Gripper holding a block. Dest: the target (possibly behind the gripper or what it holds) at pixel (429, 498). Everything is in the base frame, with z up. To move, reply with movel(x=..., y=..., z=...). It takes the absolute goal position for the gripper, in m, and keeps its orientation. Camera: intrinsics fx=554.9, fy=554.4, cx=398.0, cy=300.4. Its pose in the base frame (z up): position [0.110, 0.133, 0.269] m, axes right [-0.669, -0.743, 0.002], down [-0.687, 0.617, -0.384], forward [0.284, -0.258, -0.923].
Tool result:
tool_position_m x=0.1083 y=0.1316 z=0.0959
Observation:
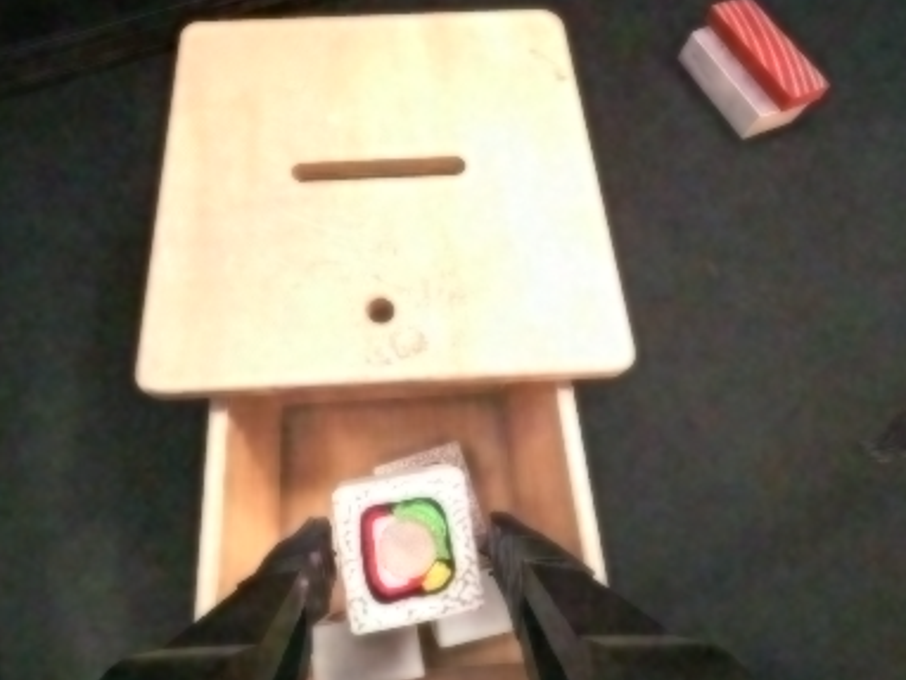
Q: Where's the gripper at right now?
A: x=0.1083 y=0.1316 z=0.0959
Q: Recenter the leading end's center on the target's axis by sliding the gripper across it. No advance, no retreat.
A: movel(x=0.1101, y=0.1146, z=0.0959)
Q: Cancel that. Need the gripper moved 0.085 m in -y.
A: movel(x=0.1083, y=0.0466, z=0.0959)
